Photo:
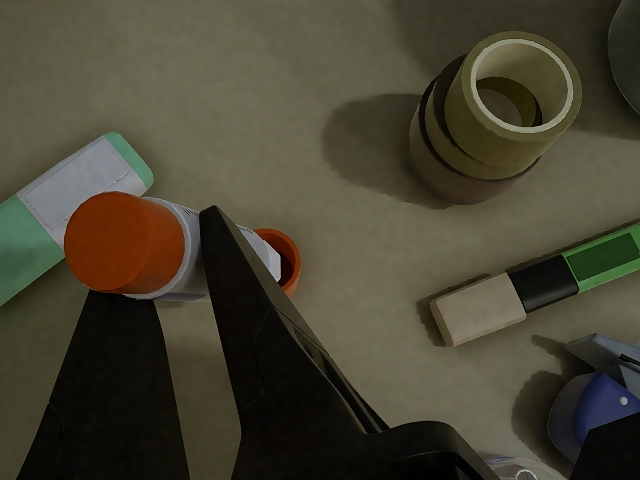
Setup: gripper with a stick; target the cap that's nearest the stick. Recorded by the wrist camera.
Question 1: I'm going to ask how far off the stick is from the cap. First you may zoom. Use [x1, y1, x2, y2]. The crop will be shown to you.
[160, 200, 340, 380]
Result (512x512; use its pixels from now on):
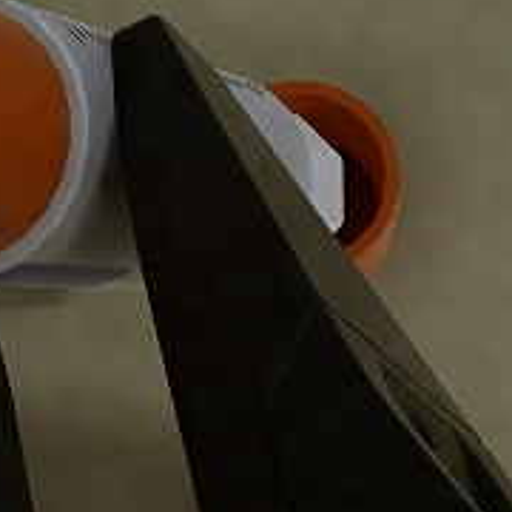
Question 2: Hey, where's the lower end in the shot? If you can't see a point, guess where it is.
(269,193)
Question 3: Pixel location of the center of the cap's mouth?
(298,177)
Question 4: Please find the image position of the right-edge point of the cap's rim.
(386,178)
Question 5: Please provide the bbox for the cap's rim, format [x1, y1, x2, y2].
[212, 94, 384, 261]
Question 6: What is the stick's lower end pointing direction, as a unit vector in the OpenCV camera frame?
[0.25, 0.10, 0.96]
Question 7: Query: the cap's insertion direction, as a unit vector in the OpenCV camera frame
[-0.07, 0.28, 0.96]
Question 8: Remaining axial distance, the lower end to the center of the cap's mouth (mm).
Unclear when looking along the axis: probably 0 to 10 mm. A look from the side would settle it.
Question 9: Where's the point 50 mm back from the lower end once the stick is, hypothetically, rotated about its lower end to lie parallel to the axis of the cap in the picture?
(254,35)
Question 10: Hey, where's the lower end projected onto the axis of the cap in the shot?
(298,162)
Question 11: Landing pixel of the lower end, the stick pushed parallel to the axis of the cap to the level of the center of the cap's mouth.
(270,206)
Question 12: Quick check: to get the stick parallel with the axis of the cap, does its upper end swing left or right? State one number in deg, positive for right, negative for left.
+18
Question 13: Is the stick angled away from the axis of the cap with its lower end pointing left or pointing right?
Right
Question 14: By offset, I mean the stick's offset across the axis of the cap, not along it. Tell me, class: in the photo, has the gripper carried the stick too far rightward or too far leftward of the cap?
It has carried it too far leftward.
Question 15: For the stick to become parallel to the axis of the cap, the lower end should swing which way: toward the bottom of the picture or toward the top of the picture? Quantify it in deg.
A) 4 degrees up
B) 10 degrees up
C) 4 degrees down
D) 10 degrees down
D
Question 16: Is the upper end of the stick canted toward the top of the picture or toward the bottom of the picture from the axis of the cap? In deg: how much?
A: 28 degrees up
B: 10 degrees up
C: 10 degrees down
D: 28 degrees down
C
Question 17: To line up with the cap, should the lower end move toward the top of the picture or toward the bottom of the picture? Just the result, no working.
Up
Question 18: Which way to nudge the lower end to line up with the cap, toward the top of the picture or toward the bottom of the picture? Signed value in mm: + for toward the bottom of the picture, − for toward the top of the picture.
-3.2
